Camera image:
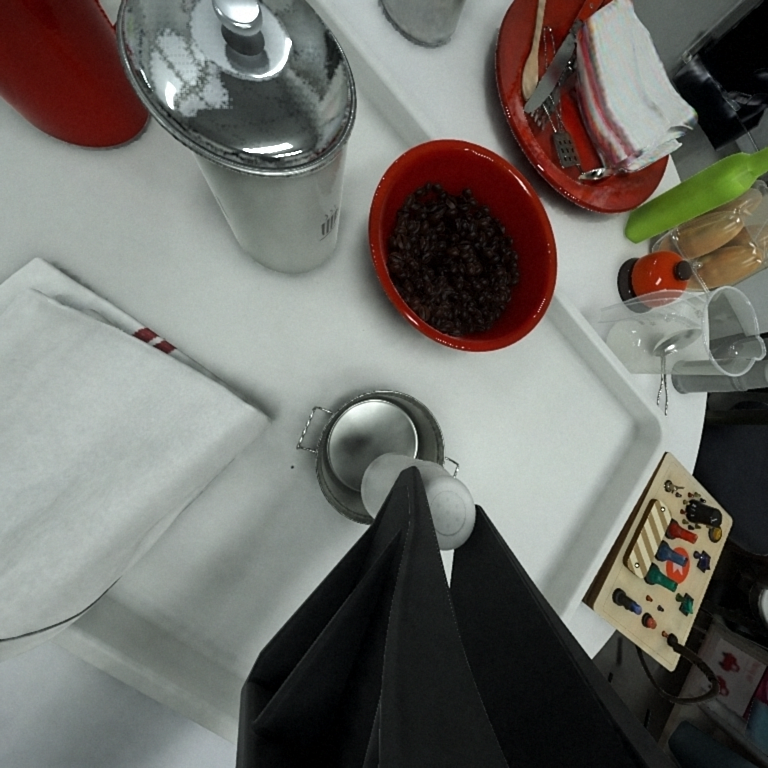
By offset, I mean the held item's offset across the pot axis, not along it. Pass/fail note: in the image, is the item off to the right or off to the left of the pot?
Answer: Off to the right
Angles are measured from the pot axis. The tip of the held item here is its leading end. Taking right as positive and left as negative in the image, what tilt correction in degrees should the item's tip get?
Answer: 2°
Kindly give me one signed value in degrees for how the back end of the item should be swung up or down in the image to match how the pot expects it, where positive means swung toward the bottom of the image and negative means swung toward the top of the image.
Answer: +12°
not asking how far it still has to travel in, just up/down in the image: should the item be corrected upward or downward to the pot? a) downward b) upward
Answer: b
